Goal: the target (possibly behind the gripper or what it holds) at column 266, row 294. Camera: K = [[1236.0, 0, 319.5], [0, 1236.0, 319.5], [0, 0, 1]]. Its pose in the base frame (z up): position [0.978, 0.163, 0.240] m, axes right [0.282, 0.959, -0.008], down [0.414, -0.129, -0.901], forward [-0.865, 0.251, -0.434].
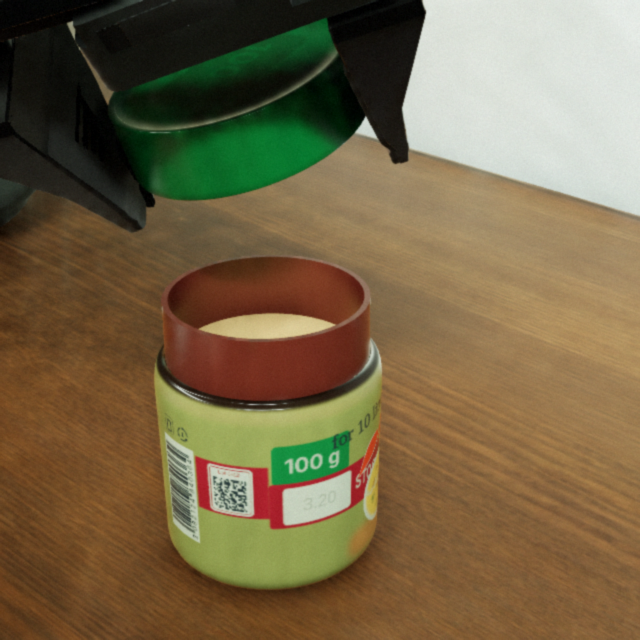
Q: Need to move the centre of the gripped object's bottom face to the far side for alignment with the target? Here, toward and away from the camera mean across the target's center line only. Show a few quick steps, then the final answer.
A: Bottom at (250, 133), target at (266, 294)
Gap along the axis ≈ 45.2 mm
Pushed straight on, it lands at (255, 285)
Its miss has a component of 9.3 px to the far side
Scale that way ≈ 1.44 px/mm
Offset = 9.3 / 1.44 = 6.5 mm
Answer: no
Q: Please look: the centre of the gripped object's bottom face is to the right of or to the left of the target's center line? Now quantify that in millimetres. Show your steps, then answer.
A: Bottom at (250, 133), target at (266, 294)
Gap along the axis ≈ 45.2 mm
Pushed straight on, it lands at (255, 285)
Its miss has a component of 10.2 px left
Scale that way ≈ 3.51 px/mm
Offset = 10.2 / 3.51 = 2.9 mm
Answer: left, 2.9 mm
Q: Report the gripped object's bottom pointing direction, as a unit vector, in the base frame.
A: [-0.07, 0.31, -0.95]
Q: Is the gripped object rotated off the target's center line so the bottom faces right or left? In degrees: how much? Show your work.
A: Bottom at (250, 133)
20 mm back along its center line: (226, 67)
If it were straight, that would be at (248, 60)
The difference has a component of 21.5 px left
At about 3.8 px/mm, that's 21.5 / 3.8 = 5.7 mm
Its upper end leans asin(5.7 / 20) = 17° that way, so its bottom points right
Answer: right, 17°
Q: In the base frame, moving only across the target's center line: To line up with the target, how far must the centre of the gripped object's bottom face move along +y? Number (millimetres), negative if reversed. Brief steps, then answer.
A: Move right ≈ 2.9 mm, along [0.23, 0.97, 0.00]
Move to the far side ≈ -6.4 mm, along [-0.97, 0.23, 0.00]
y: 2.9 × 0.97 + -6.4 × 0.23 = 1.3 mm
Answer: 1.3
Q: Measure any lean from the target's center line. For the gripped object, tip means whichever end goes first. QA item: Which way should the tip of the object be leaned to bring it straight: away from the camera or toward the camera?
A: The tip should be leaned 8° toward the camera.
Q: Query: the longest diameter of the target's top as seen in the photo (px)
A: 209 px
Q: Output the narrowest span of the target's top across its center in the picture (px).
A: 87 px
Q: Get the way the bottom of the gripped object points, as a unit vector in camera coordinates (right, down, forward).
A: [0.28, 0.79, 0.55]
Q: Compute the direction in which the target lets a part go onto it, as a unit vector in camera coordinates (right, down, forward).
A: [0.01, 0.90, 0.43]
